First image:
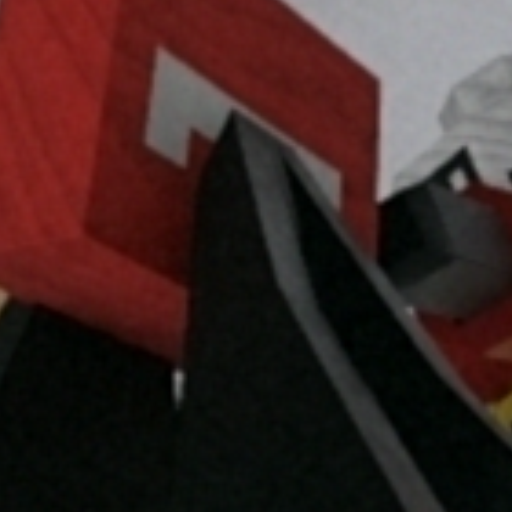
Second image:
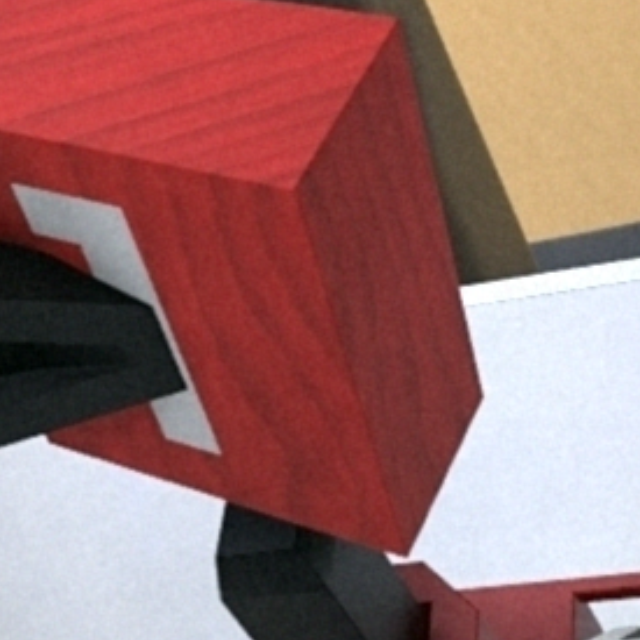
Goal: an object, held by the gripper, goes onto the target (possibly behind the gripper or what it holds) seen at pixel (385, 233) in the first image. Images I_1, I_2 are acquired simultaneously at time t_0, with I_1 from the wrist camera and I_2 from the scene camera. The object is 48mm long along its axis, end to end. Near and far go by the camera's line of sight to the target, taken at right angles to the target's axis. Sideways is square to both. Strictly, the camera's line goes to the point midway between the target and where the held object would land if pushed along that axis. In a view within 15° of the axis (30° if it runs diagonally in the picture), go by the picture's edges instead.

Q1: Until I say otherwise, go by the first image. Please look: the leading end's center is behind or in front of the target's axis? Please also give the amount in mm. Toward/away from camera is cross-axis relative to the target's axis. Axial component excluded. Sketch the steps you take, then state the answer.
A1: The first image: leading end at (312, 236), target at (385, 233)
The second image: leading end at (259, 421), target at (261, 516)
Let g be the gap along the axis, d the offset away from the first image's camera, and s the offset downward in the first image
s ≈ 3.3 mm
In the first image it looks 8.3 mm out along the axis: 0.5 g + 0.86 d - 0.02 s = 8.3
In the second image it looks 7.4 mm out along the axis: 0.68 g + 0.1 d + 0.73 s = 7.4
Solving: g = 6.5 mm, d = 6.0 mm
Answer: 6.0 mm behind
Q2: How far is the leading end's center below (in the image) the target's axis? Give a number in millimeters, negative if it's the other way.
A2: 3.3
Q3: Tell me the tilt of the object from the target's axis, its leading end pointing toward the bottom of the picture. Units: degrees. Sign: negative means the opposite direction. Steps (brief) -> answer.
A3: Leading end at (312, 236)
30 mm back along its center line: (155, 139)
If it were straight, that would be at (163, 187)
The difference has a component of 42.6 px toward the top of the picture
At about 9.27 px/mm, that's 42.6 / 9.27 = 4.6 mm
Its back end leans asin(4.6 / 30) = 9° that way, so its leading end points toward the bottom of the picture
Answer: 9
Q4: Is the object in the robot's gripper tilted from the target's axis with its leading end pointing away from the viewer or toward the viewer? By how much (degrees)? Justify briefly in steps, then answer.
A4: If it were straight, the object would be seen about 33° from end-on
It's seen about 41° from end-on
Its back end leans 41 - 33 = 8° away from the viewer, so its leading end points toward the viewer
Answer: 8° toward
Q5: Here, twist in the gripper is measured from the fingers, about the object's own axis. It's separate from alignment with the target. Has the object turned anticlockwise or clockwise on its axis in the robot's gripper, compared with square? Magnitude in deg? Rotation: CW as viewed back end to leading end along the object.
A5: 15° clockwise
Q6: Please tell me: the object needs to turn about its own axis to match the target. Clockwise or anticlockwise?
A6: anticlockwise
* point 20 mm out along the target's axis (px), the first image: (301, 204)
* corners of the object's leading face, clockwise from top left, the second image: (137, 305), (485, 396), (408, 561), (47, 444)
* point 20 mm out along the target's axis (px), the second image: (171, 393)
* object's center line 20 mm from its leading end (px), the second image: (210, 289)
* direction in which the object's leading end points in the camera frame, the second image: [0.26, 0.72, 0.65]
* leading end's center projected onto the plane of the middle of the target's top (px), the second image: (286, 459)
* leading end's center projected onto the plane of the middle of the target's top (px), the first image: (339, 245)
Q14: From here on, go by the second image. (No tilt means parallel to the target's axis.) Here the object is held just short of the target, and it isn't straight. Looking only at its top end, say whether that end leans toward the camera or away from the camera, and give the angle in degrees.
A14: Toward the camera, 8°
